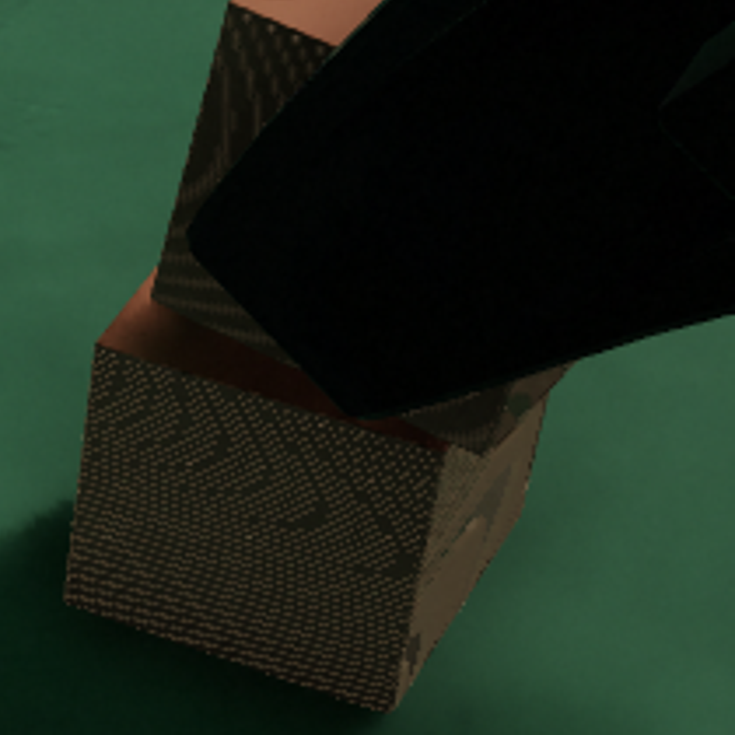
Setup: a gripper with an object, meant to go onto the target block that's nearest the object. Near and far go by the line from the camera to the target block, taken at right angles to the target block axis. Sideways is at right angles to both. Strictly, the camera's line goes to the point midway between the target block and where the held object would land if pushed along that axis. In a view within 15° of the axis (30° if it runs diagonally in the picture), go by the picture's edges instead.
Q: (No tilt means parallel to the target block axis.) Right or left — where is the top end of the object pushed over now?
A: It is pushed over to the right.

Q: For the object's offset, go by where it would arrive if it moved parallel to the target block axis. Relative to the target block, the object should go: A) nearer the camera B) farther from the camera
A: B

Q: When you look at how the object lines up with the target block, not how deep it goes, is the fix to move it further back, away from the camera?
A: Yes

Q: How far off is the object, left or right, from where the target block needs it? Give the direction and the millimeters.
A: 5 mm right

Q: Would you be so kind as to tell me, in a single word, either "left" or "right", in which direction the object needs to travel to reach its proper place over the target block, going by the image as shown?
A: left

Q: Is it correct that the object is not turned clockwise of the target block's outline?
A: No
